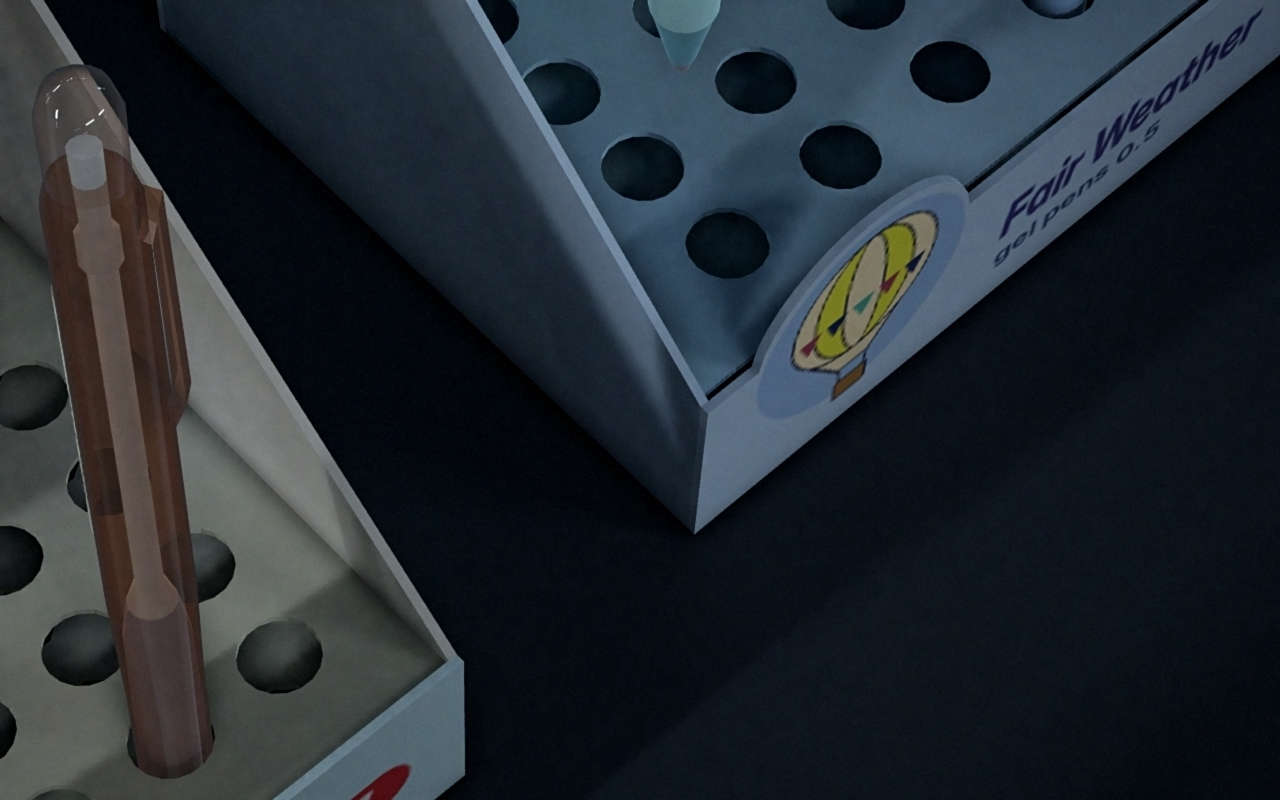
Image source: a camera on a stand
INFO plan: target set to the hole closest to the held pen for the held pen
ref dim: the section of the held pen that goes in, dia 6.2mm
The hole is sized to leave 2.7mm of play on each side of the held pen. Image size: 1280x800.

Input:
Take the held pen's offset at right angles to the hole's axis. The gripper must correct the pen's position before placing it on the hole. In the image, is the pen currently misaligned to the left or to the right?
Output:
To the right
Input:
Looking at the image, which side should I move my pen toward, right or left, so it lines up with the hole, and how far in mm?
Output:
Left, 4.5 mm
